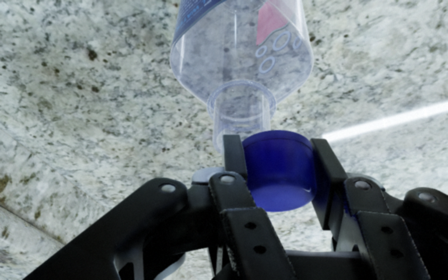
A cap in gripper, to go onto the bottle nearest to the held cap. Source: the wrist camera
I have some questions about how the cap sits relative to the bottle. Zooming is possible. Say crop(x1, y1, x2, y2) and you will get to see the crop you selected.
crop(190, 30, 410, 250)
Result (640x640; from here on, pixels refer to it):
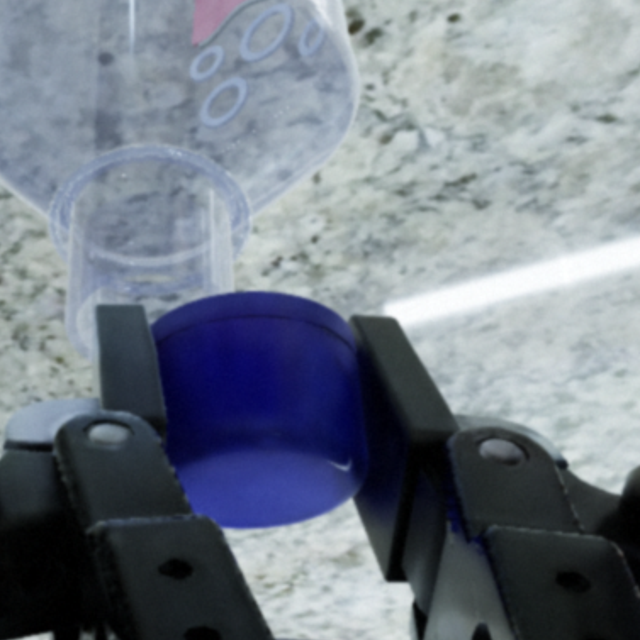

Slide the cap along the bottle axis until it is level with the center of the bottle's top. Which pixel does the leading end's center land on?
[242, 326]

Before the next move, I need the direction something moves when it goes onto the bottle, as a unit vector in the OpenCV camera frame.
[0.03, -0.75, 0.66]

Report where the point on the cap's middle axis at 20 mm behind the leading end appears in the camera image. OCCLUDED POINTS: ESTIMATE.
[253, 478]

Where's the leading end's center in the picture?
[244, 351]

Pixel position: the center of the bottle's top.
[150, 325]

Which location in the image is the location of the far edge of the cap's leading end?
[242, 404]

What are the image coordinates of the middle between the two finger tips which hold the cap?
[235, 367]

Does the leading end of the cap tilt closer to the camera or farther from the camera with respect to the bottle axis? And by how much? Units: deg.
Closer, 8°

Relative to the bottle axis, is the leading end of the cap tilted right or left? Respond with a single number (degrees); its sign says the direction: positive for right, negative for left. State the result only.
-1

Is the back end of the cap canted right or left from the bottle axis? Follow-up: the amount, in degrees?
Right, 1°

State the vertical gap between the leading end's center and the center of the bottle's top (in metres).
0.0048 m

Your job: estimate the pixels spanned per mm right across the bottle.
6.8

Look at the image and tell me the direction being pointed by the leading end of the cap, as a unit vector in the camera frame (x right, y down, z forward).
[0.00, -0.84, 0.55]

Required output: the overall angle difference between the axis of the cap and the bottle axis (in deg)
8°
